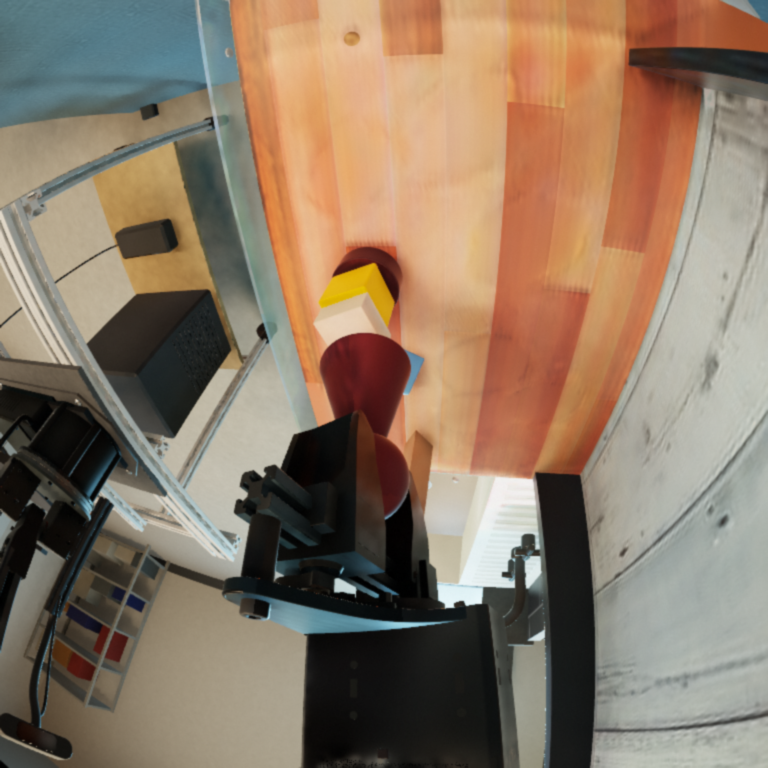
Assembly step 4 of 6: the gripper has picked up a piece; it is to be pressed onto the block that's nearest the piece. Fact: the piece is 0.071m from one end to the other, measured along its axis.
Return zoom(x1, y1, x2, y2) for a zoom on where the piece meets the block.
zoom(260, 240, 480, 460)
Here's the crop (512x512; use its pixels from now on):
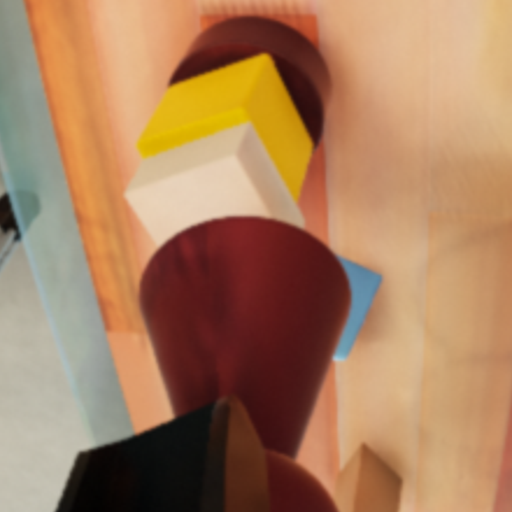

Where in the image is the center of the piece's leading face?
(244, 297)

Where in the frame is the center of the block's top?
(209, 226)

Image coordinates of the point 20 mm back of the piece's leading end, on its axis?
(243, 376)

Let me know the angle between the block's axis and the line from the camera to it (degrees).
40°

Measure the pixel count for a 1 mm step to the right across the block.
4.7

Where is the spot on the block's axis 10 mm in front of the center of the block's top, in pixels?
(197, 255)

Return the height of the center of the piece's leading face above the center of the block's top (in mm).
26.9 mm

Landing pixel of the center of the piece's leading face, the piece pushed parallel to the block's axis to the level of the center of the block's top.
(271, 212)

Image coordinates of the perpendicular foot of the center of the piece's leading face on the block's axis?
(176, 310)

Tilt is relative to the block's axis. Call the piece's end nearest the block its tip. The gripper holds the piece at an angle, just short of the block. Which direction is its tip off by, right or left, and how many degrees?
Left, 11 degrees

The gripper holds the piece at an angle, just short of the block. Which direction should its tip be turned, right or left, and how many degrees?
Right, 11 degrees

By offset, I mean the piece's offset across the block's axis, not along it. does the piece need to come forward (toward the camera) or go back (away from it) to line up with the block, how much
back, 9.3 mm

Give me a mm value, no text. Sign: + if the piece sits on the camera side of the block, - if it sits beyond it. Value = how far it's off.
9.3

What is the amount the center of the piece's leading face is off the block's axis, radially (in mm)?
14.7 mm
